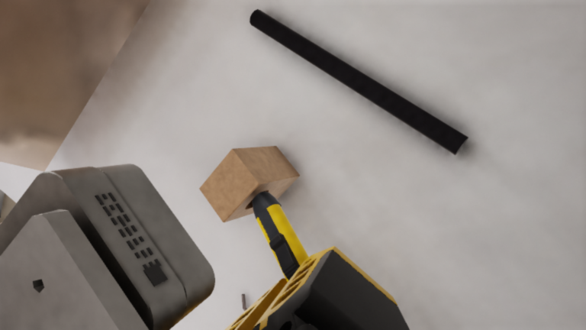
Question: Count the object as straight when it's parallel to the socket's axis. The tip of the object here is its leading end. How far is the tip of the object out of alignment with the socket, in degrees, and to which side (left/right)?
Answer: 8 degrees, right
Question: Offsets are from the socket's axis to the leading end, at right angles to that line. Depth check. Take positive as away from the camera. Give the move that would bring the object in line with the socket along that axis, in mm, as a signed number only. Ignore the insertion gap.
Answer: +9.6
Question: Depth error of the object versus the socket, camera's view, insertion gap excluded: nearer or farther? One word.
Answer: nearer
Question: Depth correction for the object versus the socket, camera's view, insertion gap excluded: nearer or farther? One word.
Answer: farther
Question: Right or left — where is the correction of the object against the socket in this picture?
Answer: Left
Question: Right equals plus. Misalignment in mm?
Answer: 2.5 mm
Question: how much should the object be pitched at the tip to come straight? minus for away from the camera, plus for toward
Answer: +10°
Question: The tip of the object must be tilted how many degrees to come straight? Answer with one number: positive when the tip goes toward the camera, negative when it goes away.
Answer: +10°
